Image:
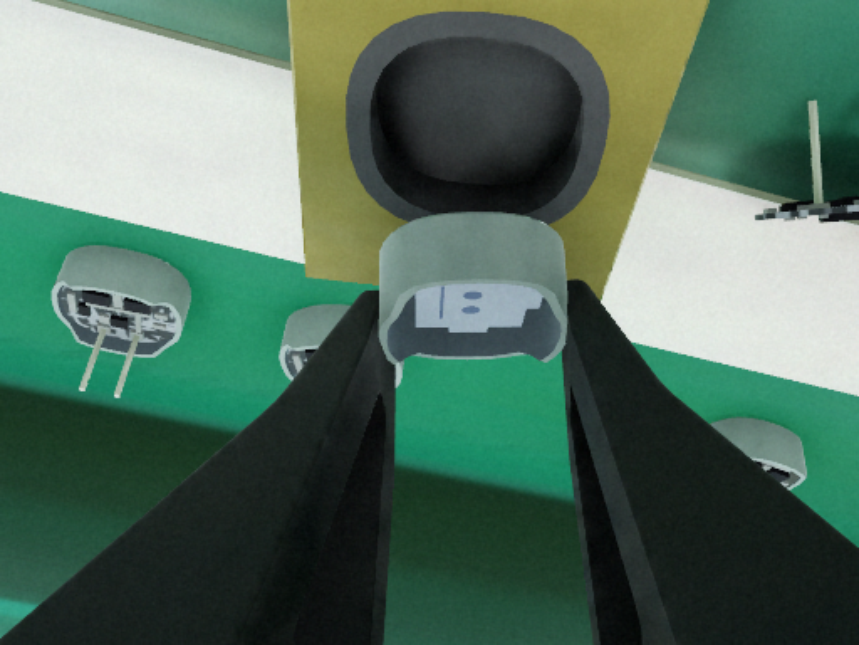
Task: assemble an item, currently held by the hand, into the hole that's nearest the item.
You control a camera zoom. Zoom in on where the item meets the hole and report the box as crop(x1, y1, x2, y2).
crop(260, 0, 690, 430)
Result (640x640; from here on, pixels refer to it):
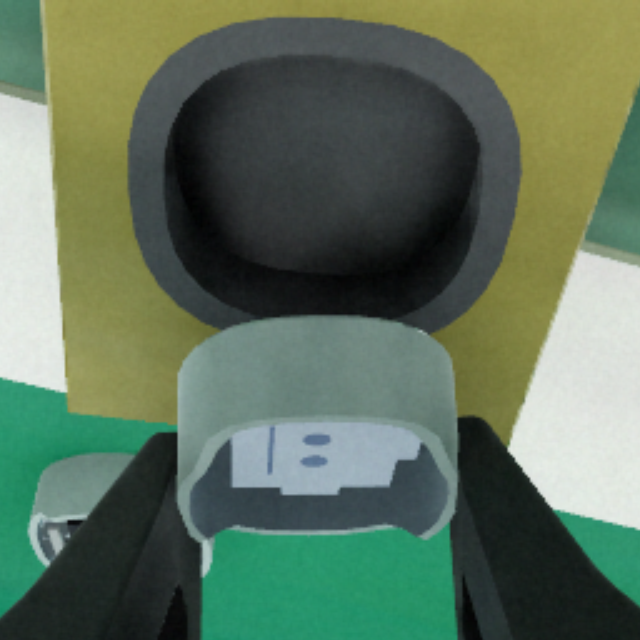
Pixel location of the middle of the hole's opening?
[320, 204]
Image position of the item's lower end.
[313, 387]
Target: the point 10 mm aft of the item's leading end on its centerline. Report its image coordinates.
[316, 487]
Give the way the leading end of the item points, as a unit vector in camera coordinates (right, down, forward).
[-0.01, -0.93, 0.37]
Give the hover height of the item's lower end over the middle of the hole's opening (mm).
12 mm
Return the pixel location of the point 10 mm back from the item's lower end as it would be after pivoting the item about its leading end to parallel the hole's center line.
[306, 473]
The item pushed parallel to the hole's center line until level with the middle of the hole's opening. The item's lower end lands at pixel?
[321, 290]
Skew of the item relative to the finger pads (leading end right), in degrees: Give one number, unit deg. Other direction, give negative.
0
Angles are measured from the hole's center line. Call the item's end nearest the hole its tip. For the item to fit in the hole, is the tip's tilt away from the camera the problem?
No
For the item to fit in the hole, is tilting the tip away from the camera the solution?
Yes
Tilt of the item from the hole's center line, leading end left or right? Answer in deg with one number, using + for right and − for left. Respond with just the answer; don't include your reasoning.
-6
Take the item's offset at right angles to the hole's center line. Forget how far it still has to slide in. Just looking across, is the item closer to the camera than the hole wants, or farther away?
farther away
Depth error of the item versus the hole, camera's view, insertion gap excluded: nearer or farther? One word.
farther
